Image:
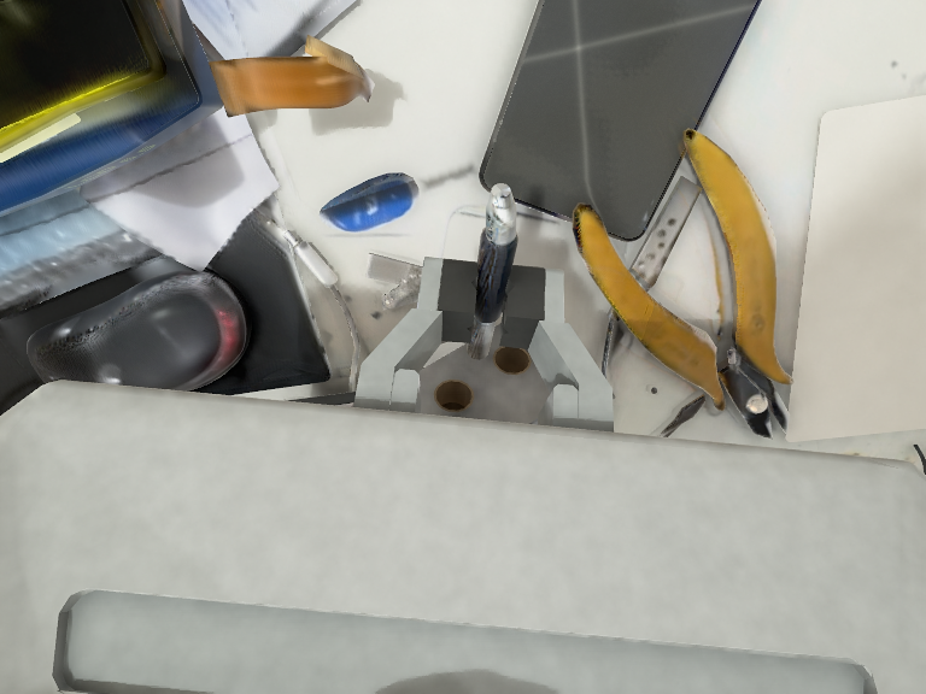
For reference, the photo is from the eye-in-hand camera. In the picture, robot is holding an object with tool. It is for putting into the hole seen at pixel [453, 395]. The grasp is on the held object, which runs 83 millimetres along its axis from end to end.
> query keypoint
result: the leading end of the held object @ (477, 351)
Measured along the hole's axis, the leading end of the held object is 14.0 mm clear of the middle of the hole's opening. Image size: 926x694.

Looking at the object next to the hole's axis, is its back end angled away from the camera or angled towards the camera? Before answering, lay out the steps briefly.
Leading end at (477, 351)
50 mm back along its center line: (488, 274)
If it were straight, that would be at (490, 252)
The difference has a component of 20.7 px towards the camera
At about 2.78 px/mm, that's 20.7 / 2.78 = 7.4 mm
Its back end leans asin(7.4 / 50) = 9° that way, so its leading end points away from the camera
Answer: Towards

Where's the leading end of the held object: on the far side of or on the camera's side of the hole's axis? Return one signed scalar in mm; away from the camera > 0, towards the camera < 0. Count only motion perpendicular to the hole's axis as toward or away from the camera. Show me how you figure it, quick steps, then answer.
Leading end at (477, 351), hole at (453, 395)
Gap along the axis ≈ 14.0 mm
Pushed straight in, it lands at (475, 371)
Its miss has a component of 25.9 px away from the camera
Scale that way ≈ 2.37 px/mm
Offset = 25.9 / 2.37 = 10.9 mm
Answer: 10.9

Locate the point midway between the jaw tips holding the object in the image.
(491, 270)

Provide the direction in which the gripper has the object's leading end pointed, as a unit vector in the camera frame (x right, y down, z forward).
[-0.03, 0.42, 0.91]

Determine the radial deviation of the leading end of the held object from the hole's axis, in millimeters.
12.9 mm
